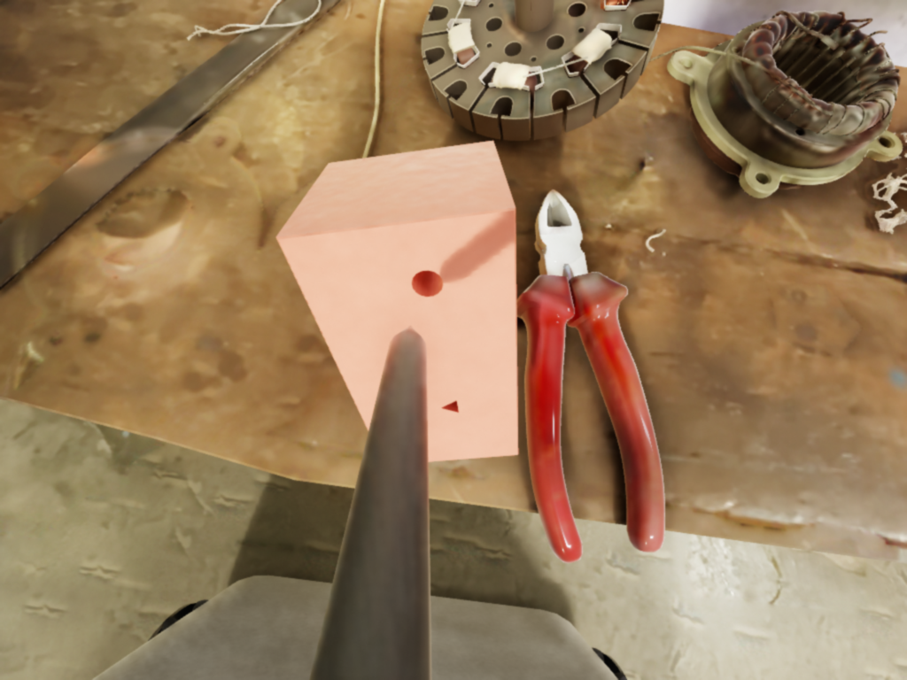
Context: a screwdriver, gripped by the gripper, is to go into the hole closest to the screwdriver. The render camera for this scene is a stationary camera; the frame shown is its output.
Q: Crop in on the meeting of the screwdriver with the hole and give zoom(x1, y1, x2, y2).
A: zoom(280, 220, 580, 520)
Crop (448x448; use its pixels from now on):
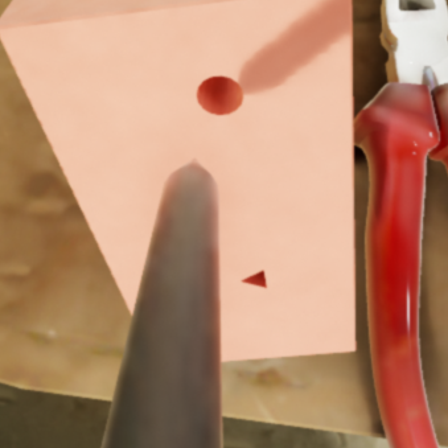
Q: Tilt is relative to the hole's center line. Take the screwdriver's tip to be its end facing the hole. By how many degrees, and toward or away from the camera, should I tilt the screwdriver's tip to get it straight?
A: 22 degrees, toward the camera.
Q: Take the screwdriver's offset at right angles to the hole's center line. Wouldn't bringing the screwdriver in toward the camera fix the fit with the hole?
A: No
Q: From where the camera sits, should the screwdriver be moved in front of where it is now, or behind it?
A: behind
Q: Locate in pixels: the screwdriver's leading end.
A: (194, 157)
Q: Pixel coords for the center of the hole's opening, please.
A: (220, 96)
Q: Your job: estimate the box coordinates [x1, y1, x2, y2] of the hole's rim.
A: [196, 76, 243, 114]
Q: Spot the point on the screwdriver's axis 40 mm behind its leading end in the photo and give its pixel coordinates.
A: (173, 370)
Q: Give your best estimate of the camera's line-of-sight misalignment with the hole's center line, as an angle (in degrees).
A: 34 degrees
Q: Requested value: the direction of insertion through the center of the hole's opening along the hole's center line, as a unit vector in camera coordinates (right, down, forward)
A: [-0.01, -0.67, 0.74]
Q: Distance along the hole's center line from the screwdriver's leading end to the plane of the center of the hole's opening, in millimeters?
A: 15.5 mm
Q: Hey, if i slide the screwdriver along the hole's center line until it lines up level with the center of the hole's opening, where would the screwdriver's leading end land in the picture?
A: (202, 89)
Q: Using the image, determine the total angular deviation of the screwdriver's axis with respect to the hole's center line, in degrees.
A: 22 degrees
